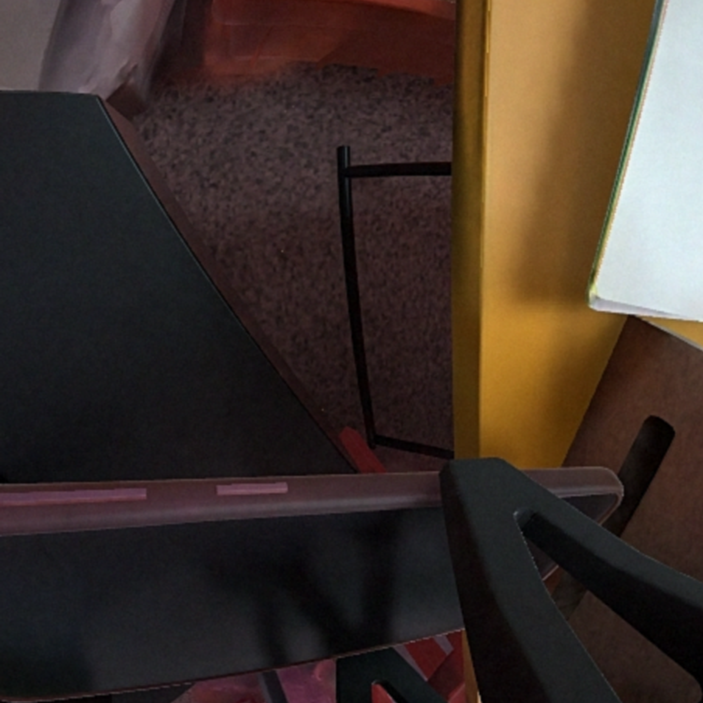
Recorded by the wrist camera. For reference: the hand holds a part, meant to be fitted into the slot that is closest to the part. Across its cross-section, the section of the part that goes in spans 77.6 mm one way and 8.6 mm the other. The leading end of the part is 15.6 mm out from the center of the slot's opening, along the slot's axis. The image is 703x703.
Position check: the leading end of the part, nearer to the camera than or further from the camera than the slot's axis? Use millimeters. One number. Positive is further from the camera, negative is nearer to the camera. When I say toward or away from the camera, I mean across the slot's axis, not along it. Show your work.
Leading end at (554, 554), slot at (605, 529)
Gap along the axis ≈ 15.6 mm
Pushed straight in, it lands at (586, 547)
Its miss has a component of 22.8 px further from the camera
Scale that way ≈ 2.36 px/mm
Offset = 22.8 / 2.36 = 9.7 mm
So: +9.7

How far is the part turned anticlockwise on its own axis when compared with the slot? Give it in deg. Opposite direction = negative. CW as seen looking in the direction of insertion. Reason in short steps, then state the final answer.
Across its leading end, its midline runs from (548, 544) to (561, 565)
Matched to the slot, that would run from (547, 546) to (562, 563)
So it's rolled about 15° clockwise
So: -15

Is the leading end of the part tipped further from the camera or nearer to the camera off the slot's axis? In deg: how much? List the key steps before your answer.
If it were straight, the part would be seen about 44° from end-on
It's seen about 44° from end-on
Its back end leans 44 - 44 = 0°
So: 0°

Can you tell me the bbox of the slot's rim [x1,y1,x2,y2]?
[551, 416, 670, 620]

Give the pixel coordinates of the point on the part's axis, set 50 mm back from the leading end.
(415, 583)

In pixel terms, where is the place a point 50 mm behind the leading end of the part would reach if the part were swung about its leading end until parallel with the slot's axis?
(414, 585)
